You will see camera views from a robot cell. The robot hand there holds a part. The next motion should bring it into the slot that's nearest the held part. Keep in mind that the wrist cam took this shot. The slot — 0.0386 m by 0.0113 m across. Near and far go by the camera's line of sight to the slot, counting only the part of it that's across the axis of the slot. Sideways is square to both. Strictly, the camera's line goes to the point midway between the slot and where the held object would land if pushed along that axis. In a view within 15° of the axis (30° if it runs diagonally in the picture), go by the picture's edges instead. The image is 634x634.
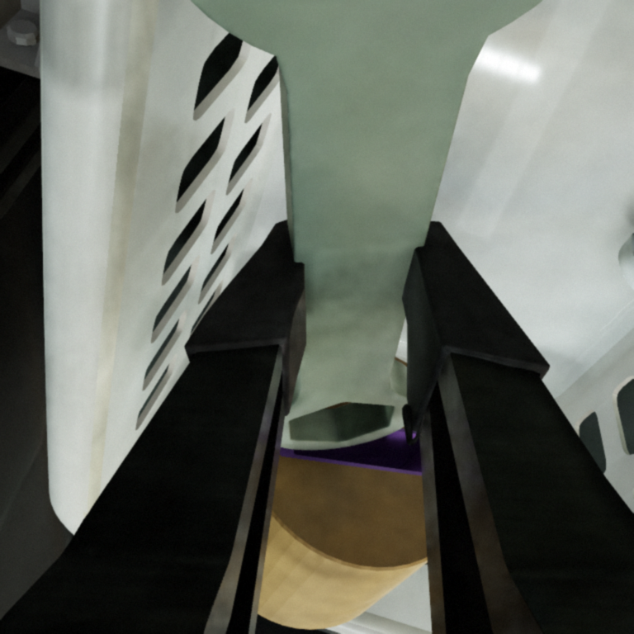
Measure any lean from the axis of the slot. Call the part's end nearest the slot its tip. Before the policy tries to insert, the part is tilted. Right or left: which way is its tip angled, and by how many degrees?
Right, 8 degrees
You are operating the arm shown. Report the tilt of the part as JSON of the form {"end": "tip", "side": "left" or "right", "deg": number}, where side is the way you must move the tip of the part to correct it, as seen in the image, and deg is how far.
{"end": "tip", "side": "left", "deg": 8}
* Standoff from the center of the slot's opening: 2.1 mm
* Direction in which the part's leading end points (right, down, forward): [-0.02, 0.47, 0.88]
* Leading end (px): [334, 431]
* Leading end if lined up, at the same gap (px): [367, 441]
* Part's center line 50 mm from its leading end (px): [344, 348]
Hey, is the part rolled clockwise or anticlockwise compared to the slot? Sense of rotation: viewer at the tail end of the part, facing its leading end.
Anticlockwise
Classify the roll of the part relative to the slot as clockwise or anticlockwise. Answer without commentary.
Anticlockwise
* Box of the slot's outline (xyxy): [293, 415, 433, 473]
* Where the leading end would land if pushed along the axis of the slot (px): [332, 435]
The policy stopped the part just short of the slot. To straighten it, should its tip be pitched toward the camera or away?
Its tip should be pitched toward the camera.
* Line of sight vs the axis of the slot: 34 deg
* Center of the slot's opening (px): [364, 444]
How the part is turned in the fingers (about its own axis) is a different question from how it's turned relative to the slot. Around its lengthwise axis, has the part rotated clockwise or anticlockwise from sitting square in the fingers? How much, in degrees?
Anticlockwise, 11 deg
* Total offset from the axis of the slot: 9.1 mm
